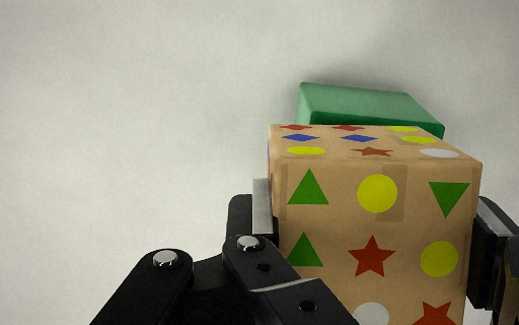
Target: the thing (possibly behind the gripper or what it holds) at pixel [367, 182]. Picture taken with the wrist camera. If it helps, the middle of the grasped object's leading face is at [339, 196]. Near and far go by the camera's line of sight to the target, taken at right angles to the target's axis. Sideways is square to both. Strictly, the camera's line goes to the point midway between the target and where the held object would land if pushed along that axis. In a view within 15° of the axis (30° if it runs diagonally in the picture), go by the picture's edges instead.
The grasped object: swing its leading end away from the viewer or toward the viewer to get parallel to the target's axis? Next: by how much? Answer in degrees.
toward, 7 degrees
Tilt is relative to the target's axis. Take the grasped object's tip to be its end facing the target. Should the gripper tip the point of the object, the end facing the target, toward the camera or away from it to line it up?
Toward the camera
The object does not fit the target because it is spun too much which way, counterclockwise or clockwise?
counterclockwise
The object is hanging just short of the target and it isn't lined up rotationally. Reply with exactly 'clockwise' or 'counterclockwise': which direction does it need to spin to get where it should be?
clockwise
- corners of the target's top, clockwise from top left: [311, 111], [447, 126], [416, 245], [292, 234]
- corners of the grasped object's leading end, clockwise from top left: [268, 122], [418, 125], [404, 266], [264, 263]
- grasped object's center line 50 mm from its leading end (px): [369, 252]
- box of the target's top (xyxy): [292, 111, 447, 245]
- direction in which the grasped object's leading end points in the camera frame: [-0.02, -0.24, 0.97]
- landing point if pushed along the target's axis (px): [336, 188]
